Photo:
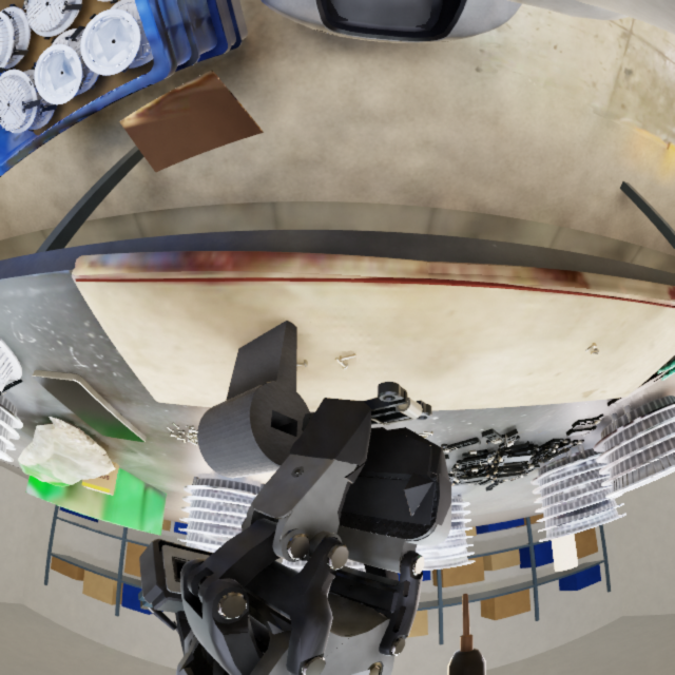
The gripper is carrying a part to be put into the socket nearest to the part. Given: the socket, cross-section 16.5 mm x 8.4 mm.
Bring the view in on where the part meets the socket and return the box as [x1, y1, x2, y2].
[220, 360, 420, 560]
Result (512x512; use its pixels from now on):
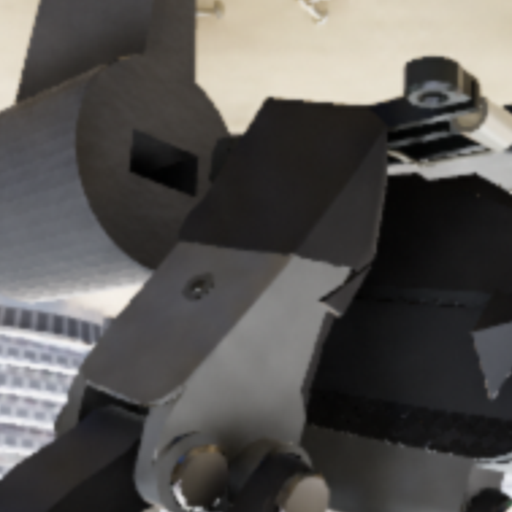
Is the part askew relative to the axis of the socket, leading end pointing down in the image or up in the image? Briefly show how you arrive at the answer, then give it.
Leading end at (241, 172)
30 mm back along its center line: (391, 143)
If it were straight, that would be at (393, 125)
The difference has a component of 16.9 px down in the image
At about 6.76 px/mm, that's 16.9 / 6.76 = 2.5 mm
Its tail end leans asin(2.5 / 30) = 5° that way, so its leading end points up in the image
Final answer: up
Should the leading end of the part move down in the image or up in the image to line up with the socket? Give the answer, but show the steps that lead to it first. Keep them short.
Leading end at (241, 172), socket at (165, 163)
Gap along the axis ≈ 18.7 mm
Pushed straight in, it lands at (163, 195)
Its miss has a component of 29.5 px down in the image
Scale that way ≈ 5.49 px/mm
Offset = 29.5 / 5.49 = 5.4 mm
Final answer: up
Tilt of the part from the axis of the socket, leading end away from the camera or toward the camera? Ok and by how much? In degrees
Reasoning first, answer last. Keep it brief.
Leading end at (241, 172)
30 mm back along its center line: (391, 143)
If it were straight, that would be at (393, 125)
The difference has a component of 6.3 px toward the camera
At about 3.35 px/mm, that's 6.3 / 3.35 = 1.9 mm
Its tail end leans asin(1.9 / 30) = 4° that way, so its leading end points away from the camera
Final answer: away, 4°
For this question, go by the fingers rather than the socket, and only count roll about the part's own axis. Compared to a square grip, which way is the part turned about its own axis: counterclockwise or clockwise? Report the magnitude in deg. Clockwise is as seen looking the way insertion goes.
counterclockwise, 7°
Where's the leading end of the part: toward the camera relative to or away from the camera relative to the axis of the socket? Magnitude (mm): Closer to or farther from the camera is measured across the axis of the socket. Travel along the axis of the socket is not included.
toward, 2.8 mm
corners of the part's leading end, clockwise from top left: (211, 140), (272, 165), (269, 202), (207, 180)
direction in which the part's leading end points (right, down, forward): [-0.77, 0.30, 0.57]
